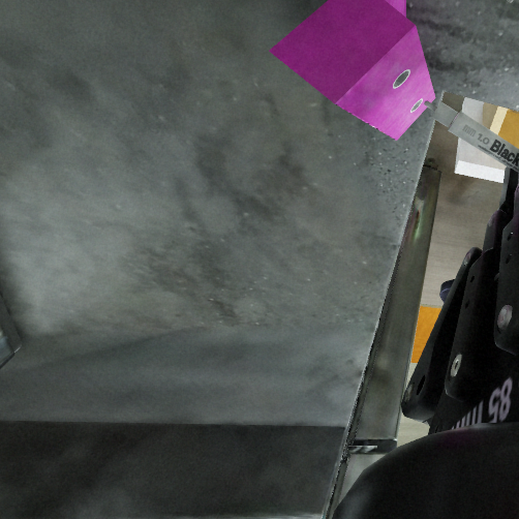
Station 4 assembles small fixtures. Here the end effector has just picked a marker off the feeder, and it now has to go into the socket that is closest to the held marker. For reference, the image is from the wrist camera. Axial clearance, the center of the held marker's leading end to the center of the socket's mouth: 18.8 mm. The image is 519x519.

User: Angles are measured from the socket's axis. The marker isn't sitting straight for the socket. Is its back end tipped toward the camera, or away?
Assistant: Away
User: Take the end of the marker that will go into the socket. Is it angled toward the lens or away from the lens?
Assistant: Toward the lens
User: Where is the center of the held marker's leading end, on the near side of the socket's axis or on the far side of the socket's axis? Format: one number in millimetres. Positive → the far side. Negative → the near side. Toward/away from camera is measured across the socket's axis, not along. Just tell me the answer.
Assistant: -7.7
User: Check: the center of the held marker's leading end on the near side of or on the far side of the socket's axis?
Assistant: near side
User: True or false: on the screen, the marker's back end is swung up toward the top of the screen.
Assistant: True
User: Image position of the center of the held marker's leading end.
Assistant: (424, 101)
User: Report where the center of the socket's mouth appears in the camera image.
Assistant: (401, 79)
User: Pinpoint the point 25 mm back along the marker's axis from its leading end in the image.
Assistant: (466, 128)
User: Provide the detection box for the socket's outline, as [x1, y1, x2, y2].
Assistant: [393, 70, 409, 87]
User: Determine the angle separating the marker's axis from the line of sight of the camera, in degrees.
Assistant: 87
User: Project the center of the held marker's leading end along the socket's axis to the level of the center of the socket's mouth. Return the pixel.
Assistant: (395, 78)
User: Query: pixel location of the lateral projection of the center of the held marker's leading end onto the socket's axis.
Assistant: (429, 101)
